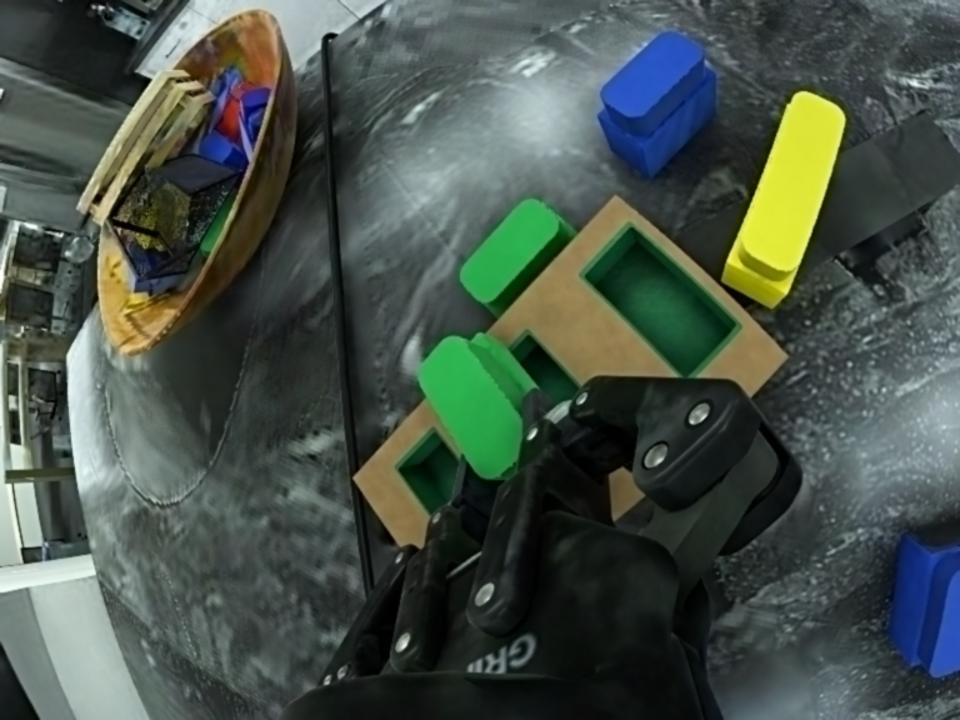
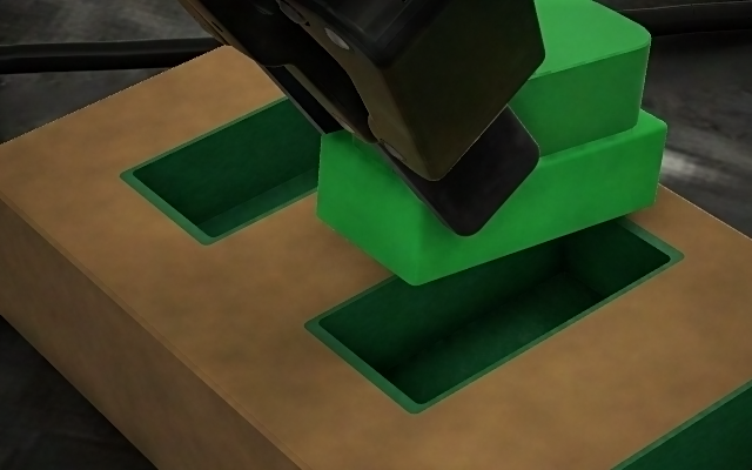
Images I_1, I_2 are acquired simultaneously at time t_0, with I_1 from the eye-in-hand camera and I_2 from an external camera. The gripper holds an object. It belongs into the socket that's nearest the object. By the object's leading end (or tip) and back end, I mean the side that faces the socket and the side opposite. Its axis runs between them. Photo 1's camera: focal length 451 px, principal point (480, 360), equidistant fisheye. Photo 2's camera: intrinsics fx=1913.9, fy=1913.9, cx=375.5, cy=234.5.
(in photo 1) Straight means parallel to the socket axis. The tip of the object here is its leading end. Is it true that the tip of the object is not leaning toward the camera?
No

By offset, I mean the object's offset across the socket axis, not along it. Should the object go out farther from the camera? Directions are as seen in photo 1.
No

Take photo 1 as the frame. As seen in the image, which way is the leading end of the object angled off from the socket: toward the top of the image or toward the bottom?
bottom

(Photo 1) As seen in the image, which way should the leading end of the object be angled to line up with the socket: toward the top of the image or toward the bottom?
top
